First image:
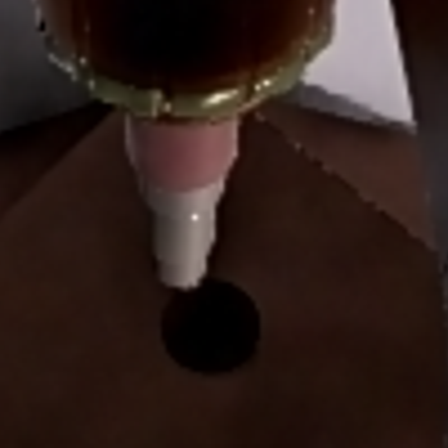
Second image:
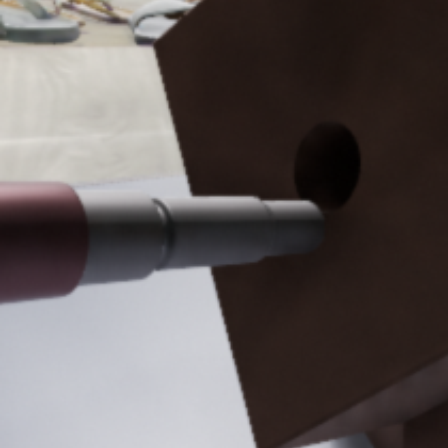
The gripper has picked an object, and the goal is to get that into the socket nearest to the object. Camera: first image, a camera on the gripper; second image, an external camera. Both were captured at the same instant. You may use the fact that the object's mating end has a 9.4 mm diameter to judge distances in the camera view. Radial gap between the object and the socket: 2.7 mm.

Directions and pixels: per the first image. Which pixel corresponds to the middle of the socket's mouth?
(210, 325)
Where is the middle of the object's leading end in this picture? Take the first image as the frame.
(179, 266)
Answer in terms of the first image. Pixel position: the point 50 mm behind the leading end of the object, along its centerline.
(183, 67)
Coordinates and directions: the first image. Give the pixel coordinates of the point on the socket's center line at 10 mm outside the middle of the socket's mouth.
(211, 303)
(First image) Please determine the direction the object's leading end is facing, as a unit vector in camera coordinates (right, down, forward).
[0.04, 0.65, 0.76]
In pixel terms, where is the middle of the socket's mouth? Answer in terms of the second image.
(326, 167)
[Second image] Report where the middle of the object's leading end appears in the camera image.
(311, 226)
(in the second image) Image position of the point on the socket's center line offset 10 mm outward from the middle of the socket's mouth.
(269, 160)
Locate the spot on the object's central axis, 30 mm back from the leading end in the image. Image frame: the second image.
(90, 237)
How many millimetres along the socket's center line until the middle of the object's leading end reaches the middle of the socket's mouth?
3.2 mm
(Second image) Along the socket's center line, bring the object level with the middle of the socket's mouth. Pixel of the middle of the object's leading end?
(328, 227)
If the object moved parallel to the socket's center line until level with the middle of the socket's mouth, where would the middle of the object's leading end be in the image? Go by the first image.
(179, 273)
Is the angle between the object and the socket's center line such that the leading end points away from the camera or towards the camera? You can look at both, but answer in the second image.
Towards
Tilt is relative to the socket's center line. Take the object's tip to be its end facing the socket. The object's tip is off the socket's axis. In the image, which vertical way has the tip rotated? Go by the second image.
Up
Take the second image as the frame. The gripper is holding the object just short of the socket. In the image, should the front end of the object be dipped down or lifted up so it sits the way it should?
down
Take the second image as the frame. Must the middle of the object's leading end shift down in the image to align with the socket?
No
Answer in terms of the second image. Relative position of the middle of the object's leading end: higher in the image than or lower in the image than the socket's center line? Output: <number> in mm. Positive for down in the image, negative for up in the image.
9.4
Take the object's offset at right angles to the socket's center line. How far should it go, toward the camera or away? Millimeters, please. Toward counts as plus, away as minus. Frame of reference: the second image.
-2.0 mm
